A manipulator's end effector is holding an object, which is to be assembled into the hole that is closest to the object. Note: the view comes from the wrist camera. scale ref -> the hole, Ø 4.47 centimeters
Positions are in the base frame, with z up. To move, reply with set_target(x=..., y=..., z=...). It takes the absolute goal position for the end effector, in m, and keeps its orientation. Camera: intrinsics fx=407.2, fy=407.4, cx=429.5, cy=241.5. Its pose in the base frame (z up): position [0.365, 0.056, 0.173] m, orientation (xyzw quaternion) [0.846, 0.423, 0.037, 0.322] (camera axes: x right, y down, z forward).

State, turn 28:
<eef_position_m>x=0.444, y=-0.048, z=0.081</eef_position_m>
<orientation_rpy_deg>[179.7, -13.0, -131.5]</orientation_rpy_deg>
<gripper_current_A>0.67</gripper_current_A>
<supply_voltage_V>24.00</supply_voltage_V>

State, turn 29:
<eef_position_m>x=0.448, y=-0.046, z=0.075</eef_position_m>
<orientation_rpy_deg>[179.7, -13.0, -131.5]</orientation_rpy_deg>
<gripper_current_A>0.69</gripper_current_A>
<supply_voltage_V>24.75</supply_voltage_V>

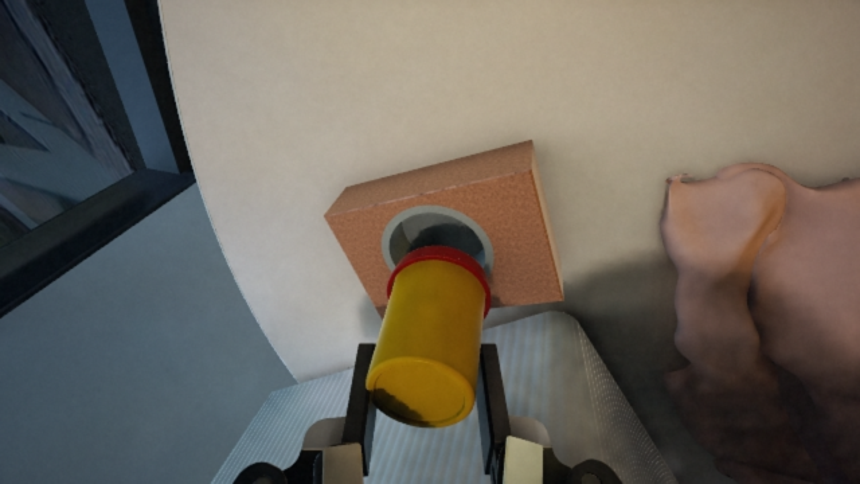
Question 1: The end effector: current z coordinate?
0.075 m
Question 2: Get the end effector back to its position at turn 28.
set_target(x=0.444, y=-0.048, z=0.081)
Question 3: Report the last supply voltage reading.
24.75 V
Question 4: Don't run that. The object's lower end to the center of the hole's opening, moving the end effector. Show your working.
Now at x=0.448, y=-0.046, z=0.075
Move by x=-0.007, y=0.000, z=-0.013
x: 0.448 - 0.007 = 0.441
y: -0.046 + 0.000 = -0.046
z: 0.075 - 0.013 = 0.062
=> set_target(x=0.441, y=-0.046, z=0.062)
